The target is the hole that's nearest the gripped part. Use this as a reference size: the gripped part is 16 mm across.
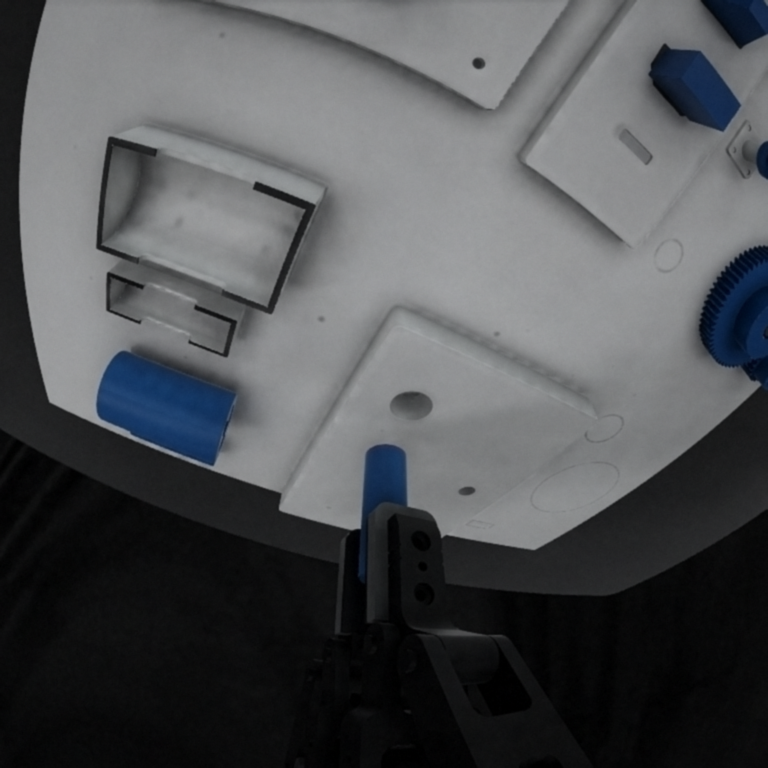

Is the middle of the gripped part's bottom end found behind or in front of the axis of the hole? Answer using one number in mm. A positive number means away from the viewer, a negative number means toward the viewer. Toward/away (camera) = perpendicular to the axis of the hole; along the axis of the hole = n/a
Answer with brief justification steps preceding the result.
Leading end at (385, 455), hole at (411, 406)
Gap along the axis ≈ 16.8 mm
Pushed straight in, it lands at (386, 422)
Its miss has a component of 16.0 px away from the viewer
Scale that way ≈ 1.65 px/mm
Offset = 16.0 / 1.65 = 9.7 mm
=> 9.7

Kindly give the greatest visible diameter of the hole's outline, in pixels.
42 px

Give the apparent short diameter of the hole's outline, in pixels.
29 px

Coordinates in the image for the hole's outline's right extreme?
(432, 406)

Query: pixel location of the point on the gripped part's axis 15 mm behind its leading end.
(385, 489)

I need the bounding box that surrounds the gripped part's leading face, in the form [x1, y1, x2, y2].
[365, 443, 406, 467]

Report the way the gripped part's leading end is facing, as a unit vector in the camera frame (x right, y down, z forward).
[0.02, -0.68, 0.73]

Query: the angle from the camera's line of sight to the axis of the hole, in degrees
47°

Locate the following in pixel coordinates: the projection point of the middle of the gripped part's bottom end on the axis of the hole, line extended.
(412, 440)

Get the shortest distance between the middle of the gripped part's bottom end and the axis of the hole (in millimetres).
13.9 mm
